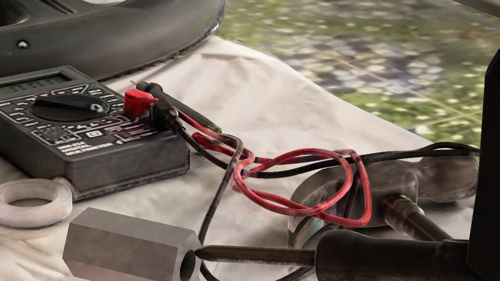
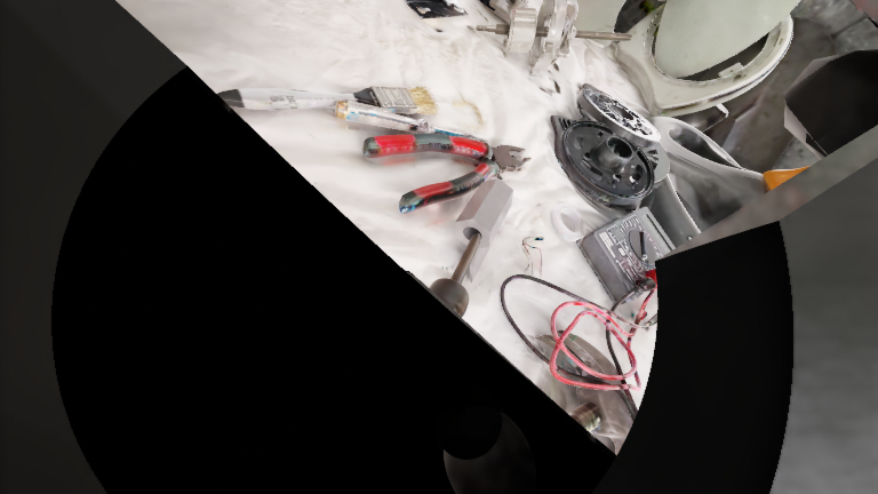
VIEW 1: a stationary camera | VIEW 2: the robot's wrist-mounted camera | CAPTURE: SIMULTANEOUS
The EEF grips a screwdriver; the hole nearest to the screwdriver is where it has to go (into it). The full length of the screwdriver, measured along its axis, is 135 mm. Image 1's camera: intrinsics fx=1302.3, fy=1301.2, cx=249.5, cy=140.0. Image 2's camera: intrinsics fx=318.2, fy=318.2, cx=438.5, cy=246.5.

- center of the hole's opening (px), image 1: (187, 266)
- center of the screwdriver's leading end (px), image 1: (194, 252)
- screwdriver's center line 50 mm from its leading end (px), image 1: (322, 261)
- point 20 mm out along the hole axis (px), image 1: (238, 278)
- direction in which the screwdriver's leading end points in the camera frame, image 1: [-0.89, -0.02, 0.45]
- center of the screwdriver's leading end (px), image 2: (478, 234)
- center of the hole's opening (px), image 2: (472, 234)
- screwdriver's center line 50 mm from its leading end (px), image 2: (449, 290)
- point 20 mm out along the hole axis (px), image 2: (459, 256)
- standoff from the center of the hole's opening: 1.6 mm
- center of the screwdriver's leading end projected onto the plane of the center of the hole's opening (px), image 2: (479, 232)
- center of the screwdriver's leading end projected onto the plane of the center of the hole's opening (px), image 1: (190, 251)
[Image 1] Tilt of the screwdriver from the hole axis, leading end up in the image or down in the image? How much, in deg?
down, 7.7°
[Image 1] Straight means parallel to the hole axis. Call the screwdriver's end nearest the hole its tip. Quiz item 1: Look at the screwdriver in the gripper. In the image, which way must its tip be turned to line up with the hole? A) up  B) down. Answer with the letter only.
A
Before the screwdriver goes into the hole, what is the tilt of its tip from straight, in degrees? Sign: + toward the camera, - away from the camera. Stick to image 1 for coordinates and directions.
-5.4°
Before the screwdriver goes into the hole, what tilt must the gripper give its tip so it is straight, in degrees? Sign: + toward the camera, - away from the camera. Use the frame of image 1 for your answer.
+5.4°
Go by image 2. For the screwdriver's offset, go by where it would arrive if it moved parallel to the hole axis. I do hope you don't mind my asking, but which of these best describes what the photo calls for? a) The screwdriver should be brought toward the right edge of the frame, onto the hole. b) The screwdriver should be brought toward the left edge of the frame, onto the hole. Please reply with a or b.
b
